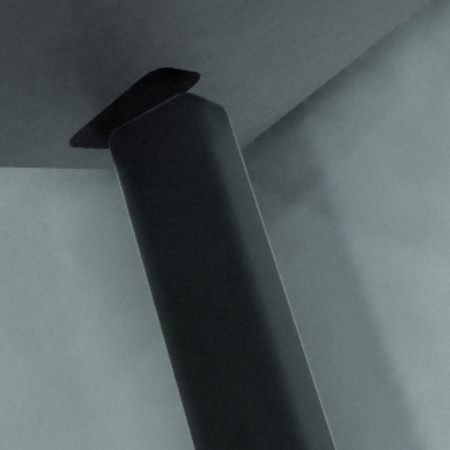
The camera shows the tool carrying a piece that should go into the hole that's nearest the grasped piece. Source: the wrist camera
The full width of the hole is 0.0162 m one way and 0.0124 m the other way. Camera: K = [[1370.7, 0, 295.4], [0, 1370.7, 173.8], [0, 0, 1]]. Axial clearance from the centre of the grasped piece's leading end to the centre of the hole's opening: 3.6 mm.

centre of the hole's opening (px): (135, 109)
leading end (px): (164, 115)
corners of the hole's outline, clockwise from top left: (59, 146), (156, 65), (208, 73), (116, 149)
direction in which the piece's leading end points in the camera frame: [-0.30, -0.88, 0.36]
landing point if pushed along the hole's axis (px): (149, 91)
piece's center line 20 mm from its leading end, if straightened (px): (249, 256)
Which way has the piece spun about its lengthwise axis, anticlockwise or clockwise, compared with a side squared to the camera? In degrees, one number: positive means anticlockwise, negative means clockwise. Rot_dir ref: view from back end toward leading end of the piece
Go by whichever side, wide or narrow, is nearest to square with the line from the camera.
30.0
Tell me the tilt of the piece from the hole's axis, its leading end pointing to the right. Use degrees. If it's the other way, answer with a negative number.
13.2
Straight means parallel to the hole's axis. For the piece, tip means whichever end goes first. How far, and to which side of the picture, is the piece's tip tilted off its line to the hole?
13.2° to the right
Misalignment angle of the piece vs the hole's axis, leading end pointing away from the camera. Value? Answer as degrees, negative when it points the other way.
6.4
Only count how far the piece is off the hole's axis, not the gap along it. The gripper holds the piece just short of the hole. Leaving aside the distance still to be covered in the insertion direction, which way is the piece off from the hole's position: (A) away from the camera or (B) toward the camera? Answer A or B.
B
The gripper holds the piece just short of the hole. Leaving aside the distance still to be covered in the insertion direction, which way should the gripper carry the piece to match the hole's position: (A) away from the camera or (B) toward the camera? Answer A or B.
A
